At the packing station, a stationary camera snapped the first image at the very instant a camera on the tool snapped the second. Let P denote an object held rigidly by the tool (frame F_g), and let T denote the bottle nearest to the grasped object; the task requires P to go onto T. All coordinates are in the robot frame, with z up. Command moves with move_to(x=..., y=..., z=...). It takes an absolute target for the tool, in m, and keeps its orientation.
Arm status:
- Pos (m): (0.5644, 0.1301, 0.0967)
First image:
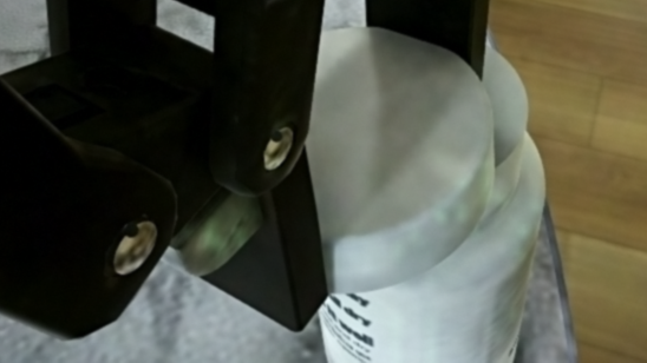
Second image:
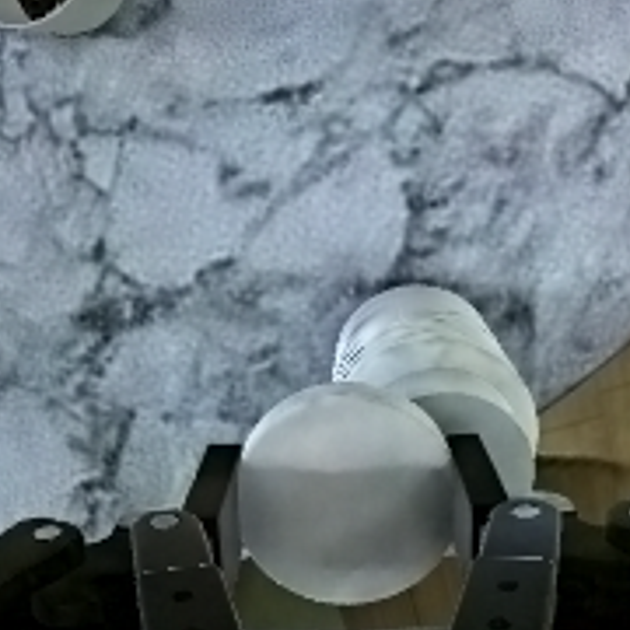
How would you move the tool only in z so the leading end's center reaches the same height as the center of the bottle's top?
move_to(x=0.5644, y=0.1301, z=0.0941)
